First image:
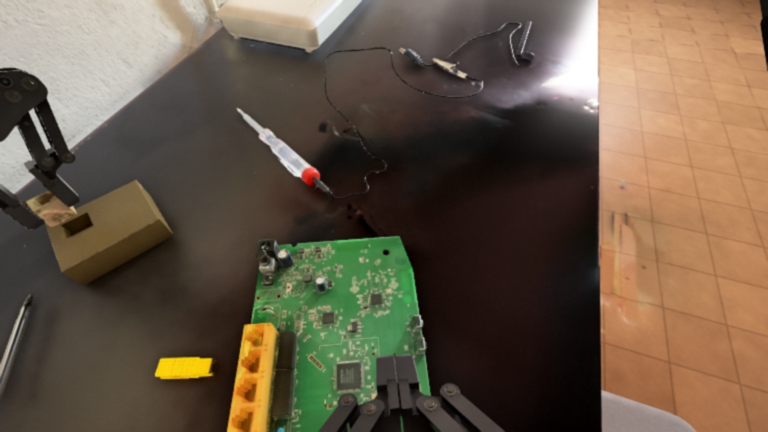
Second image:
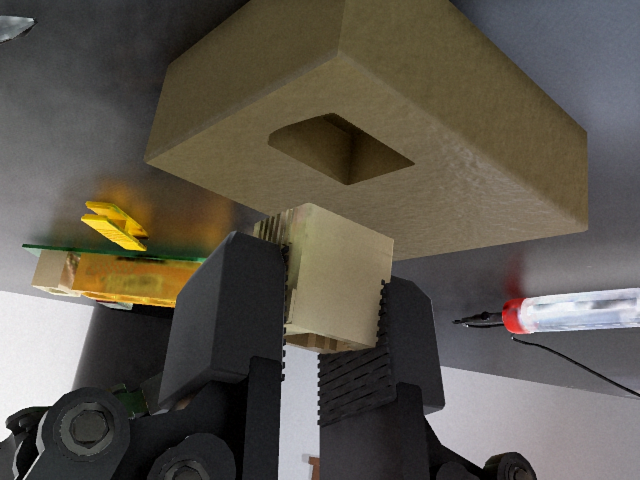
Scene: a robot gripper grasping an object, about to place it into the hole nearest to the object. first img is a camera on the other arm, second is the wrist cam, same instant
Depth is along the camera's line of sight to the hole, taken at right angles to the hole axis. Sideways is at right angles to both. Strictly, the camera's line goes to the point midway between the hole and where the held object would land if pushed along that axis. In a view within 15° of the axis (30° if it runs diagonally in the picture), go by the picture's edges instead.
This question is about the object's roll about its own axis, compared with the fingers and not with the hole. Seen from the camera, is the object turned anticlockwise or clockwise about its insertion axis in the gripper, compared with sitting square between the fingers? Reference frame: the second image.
Clockwise
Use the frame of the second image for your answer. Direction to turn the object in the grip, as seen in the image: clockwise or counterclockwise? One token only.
counterclockwise
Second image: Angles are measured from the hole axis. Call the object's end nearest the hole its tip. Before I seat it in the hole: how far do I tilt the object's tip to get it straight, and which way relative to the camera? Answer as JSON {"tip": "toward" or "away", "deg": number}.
{"tip": "toward", "deg": 1.5}
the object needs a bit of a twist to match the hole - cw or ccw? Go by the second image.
cw
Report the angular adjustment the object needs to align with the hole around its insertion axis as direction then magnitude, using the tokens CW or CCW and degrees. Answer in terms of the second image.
CW 3.4
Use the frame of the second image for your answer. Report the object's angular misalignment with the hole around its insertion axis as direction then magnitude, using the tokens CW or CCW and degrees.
CCW 3.4
